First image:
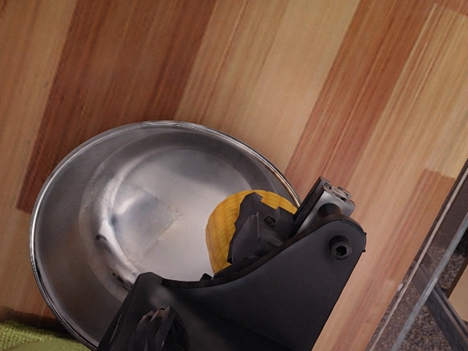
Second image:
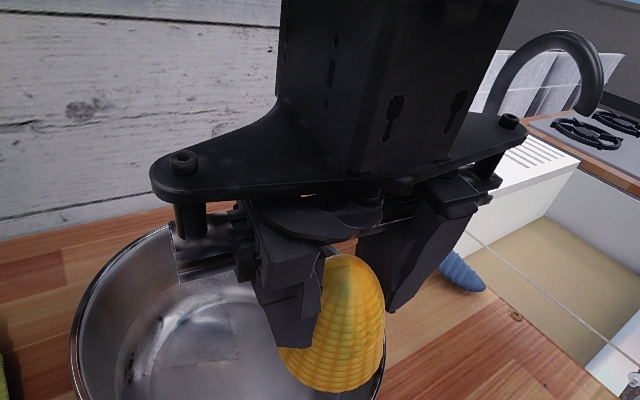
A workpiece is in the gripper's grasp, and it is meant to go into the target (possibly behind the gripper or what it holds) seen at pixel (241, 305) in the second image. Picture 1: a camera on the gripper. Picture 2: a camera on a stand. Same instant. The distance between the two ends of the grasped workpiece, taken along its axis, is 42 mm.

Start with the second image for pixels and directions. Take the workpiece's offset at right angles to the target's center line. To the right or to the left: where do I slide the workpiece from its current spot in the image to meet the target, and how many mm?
To the left, 36 mm
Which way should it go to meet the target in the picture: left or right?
Left
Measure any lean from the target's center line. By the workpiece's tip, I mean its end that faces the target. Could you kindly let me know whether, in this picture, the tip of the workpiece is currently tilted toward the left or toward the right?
The tip is tilted toward the right.
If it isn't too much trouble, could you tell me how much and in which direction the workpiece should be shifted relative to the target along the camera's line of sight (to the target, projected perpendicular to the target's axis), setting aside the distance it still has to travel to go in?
7 mm away from the camera
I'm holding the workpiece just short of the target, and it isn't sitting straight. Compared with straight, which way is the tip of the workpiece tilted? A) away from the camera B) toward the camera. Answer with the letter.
A
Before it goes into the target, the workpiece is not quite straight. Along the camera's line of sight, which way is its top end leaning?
Toward the camera
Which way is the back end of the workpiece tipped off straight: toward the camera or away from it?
The back end is tipped toward the camera.
